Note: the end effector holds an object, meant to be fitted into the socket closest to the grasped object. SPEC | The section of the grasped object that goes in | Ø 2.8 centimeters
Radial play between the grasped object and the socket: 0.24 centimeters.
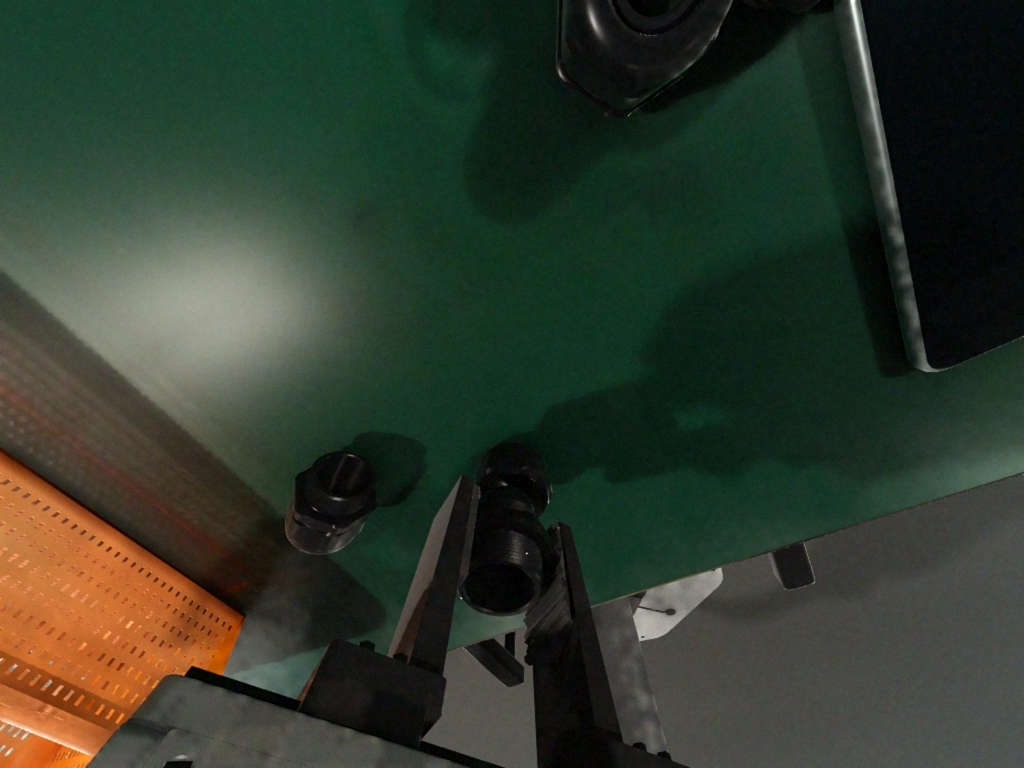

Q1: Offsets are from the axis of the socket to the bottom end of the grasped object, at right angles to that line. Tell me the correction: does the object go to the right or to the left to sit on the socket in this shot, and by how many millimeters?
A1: To the right, 2.9 millimeters

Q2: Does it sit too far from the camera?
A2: No.

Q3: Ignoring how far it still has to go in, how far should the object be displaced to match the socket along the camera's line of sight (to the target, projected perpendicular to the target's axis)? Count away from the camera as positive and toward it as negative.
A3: +3.2 mm

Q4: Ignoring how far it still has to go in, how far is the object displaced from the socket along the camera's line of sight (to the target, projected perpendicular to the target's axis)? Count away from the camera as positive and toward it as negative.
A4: -3.2 mm

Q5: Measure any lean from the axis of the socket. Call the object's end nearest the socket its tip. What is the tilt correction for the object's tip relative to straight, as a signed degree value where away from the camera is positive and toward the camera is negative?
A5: -4°

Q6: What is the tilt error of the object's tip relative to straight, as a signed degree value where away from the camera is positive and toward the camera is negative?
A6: +4°

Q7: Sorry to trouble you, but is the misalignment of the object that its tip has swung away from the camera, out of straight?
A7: Yes
